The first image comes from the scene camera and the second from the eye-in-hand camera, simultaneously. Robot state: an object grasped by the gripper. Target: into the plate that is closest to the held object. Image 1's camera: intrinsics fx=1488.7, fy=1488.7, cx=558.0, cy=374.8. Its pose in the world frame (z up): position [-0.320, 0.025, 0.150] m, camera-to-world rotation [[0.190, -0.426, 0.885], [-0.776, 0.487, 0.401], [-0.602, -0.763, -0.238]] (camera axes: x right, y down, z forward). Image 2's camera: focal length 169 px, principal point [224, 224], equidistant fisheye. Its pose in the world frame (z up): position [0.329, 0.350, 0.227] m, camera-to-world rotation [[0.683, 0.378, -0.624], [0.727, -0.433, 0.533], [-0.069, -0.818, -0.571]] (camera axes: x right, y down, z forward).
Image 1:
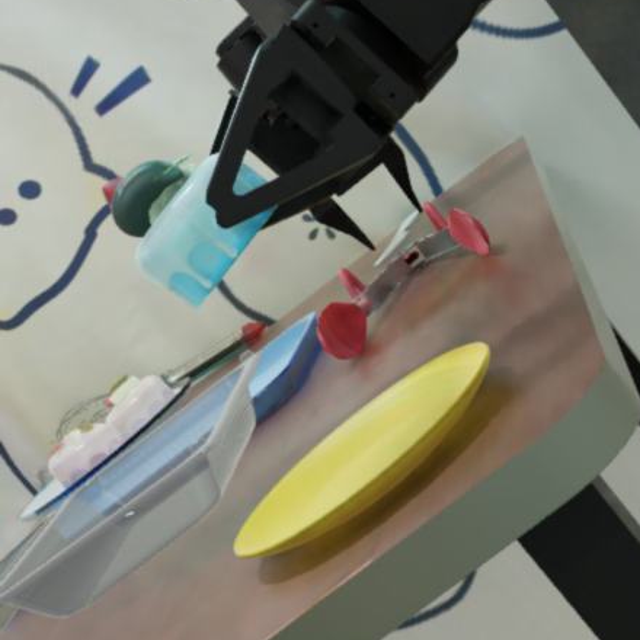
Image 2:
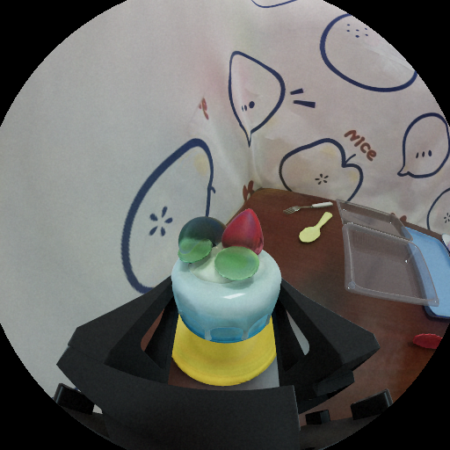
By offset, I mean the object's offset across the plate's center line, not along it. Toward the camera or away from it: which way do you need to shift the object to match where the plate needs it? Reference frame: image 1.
Toward
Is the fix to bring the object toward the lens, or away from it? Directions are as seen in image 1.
Toward the lens, 14.1 mm.
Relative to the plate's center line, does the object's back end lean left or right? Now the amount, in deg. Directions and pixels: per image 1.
left, 13 degrees
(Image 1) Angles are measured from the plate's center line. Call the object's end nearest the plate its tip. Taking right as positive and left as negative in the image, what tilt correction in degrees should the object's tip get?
-13°
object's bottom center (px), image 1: [239, 252]
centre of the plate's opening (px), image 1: [361, 444]
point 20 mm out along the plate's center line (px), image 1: [333, 412]
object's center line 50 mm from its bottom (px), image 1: [149, 184]
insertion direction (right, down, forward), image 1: [0.60, 0.76, 0.24]
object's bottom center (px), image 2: [225, 303]
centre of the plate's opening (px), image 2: [223, 328]
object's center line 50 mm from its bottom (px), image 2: [227, 241]
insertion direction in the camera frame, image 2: [0.07, 0.82, 0.57]
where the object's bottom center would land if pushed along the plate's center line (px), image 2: [231, 341]
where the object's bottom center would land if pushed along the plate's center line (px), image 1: [380, 421]
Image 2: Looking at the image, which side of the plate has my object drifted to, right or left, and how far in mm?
Right, 6.8 mm
